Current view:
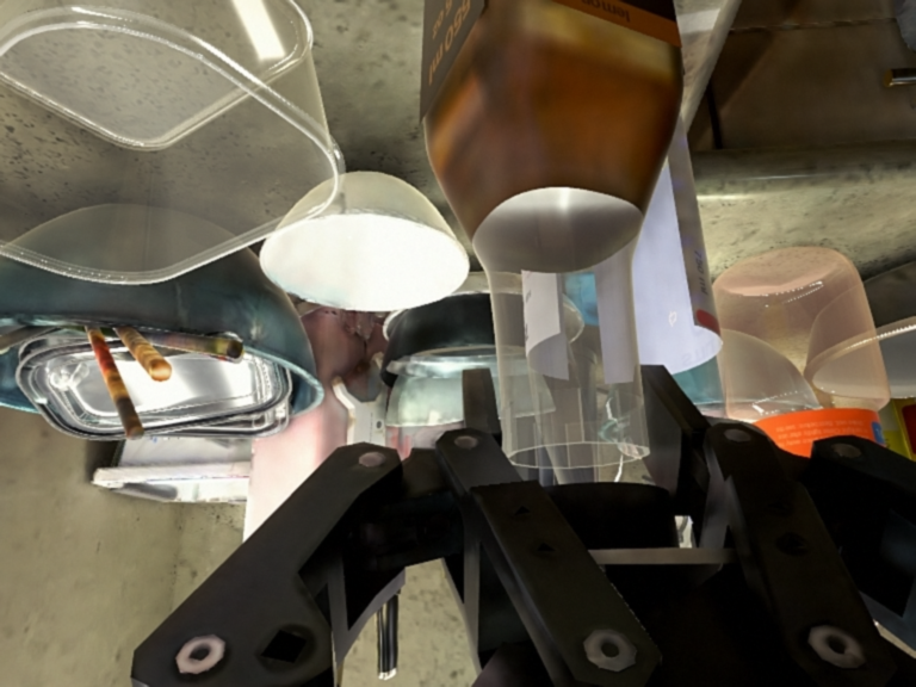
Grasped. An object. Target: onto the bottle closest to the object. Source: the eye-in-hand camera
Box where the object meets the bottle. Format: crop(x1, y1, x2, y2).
crop(470, 300, 790, 620)
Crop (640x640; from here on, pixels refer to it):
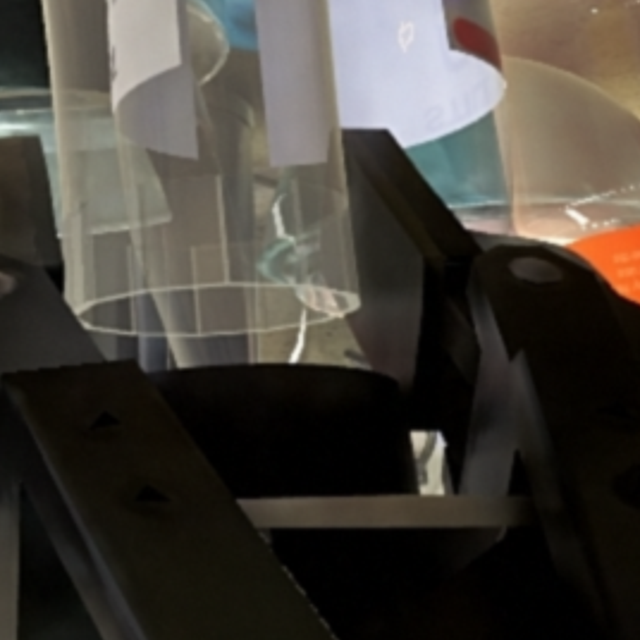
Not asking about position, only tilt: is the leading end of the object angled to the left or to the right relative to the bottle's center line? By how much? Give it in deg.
1 degree left
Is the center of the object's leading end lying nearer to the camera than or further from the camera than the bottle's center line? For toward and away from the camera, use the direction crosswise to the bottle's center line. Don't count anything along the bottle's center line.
Nearer
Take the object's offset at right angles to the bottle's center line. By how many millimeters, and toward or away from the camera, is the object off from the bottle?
3 mm toward the camera.
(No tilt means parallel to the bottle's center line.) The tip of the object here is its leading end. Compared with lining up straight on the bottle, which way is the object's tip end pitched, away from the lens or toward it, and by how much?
Away from the lens, 4°
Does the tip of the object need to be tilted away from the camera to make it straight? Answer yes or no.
no
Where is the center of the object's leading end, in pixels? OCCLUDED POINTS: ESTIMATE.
[218, 400]
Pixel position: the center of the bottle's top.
[211, 312]
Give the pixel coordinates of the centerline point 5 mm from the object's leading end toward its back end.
[223, 445]
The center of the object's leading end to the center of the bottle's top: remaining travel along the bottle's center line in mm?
11 mm
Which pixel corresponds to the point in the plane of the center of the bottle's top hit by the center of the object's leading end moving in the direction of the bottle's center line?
[211, 307]
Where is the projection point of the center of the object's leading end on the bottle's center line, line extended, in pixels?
[218, 403]
